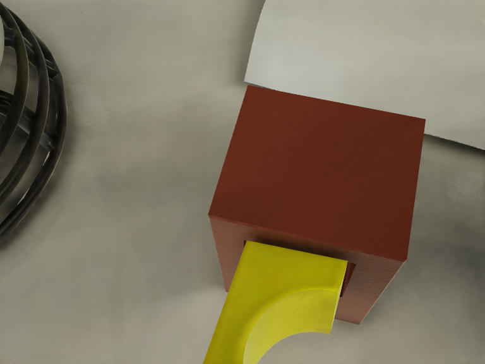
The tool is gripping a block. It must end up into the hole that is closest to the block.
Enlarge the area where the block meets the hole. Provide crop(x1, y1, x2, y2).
crop(230, 144, 450, 364)
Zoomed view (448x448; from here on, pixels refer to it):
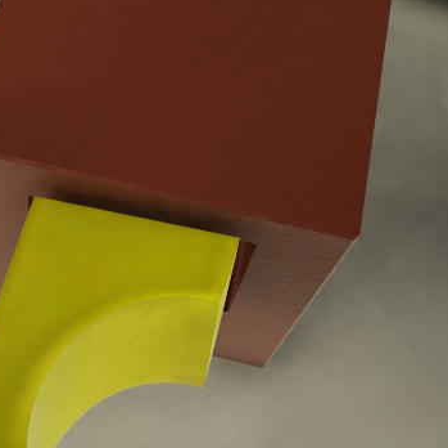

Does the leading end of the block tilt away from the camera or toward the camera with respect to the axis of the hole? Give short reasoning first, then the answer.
If it were straight, the block would be seen about 73° from end-on
It's seen about 63° from end-on
Its rear end leans 73 - 63 = 10° toward the camera, so its leading end points away from the camera
Final answer: Away

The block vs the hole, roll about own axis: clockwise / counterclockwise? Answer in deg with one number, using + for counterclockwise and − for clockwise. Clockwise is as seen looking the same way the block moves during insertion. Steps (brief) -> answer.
Across its leading end, its midline runs from [33, 233] to [229, 287]
Matched to the hole, that would run from [33, 232] to [229, 289]
So it's rolled about 2° counterclockwise
Final answer: +2

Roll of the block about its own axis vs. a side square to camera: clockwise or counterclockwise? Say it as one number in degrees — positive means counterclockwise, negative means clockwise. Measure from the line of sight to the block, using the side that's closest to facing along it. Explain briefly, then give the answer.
Across its leading end, its midline runs from [33, 233] to [229, 287]
Square to the camera, that would run from [33, 230] to [228, 291]
So it's rolled about 4° counterclockwise
Final answer: +4

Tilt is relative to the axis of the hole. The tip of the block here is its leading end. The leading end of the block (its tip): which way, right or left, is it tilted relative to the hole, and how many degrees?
Right, 3°

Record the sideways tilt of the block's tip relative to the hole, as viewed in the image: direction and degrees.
Right, 3°

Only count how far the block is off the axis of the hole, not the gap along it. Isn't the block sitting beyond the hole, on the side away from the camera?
No
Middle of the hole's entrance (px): [133, 255]
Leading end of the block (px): [129, 260]
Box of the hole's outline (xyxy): [21, 190, 260, 312]
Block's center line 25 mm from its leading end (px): [84, 415]
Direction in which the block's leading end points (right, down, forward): [0.30, -0.78, 0.55]
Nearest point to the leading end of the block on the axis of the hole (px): [127, 278]
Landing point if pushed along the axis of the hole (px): [135, 236]
